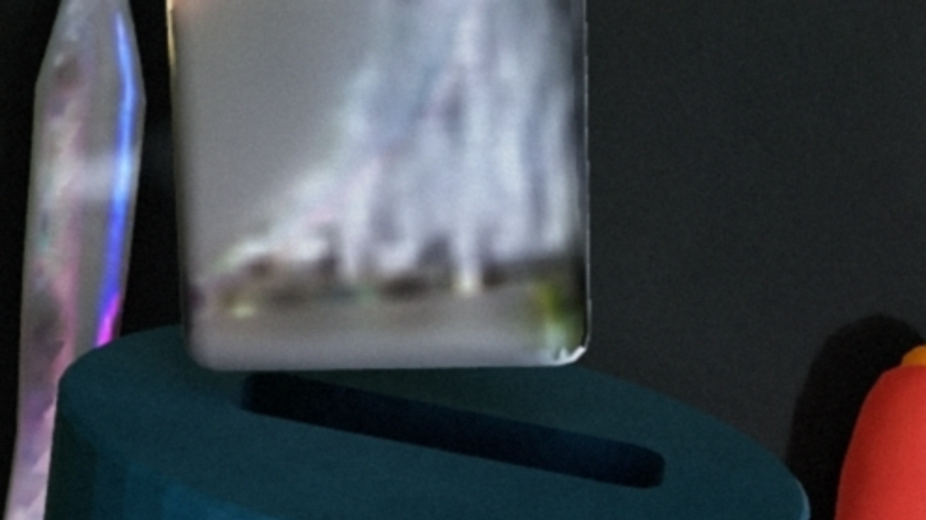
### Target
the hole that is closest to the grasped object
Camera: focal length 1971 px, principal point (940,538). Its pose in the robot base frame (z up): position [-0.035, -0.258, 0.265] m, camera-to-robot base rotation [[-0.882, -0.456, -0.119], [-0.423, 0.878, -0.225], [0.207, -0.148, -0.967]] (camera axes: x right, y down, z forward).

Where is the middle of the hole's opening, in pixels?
(454,429)
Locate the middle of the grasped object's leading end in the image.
(391,369)
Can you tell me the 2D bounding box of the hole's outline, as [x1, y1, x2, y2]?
[219, 367, 666, 493]
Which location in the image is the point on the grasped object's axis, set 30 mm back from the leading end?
(381,50)
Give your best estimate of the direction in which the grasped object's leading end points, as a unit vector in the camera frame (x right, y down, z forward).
[0.01, 1.00, 0.08]
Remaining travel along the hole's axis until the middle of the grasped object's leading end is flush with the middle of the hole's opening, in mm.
4 mm
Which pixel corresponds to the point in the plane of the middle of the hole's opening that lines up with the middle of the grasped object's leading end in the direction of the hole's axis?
(384,411)
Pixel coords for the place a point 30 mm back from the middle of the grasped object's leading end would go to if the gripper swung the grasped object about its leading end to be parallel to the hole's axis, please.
(442,56)
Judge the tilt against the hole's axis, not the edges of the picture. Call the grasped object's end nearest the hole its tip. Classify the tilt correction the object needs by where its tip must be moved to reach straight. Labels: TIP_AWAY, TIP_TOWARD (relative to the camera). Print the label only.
TIP_AWAY
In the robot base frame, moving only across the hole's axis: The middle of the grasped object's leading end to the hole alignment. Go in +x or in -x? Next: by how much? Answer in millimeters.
-x, 7 mm
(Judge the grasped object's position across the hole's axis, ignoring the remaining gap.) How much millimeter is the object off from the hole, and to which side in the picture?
7 mm to the left
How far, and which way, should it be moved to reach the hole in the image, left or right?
7 mm right
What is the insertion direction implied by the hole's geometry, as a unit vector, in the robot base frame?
[-0.25, 0.84, -0.47]
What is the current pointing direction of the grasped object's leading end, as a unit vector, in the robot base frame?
[-0.47, 0.85, -0.23]
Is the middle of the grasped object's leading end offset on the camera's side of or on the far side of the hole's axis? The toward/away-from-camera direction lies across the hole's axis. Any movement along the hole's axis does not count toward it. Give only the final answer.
far side
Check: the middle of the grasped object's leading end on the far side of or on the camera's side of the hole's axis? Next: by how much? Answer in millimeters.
far side, 2 mm
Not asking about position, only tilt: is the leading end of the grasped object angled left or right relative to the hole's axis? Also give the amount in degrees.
right, 11°
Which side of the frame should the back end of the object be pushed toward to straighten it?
Right
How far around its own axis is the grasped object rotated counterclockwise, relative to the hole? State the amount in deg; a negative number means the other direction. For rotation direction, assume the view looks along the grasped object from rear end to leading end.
1
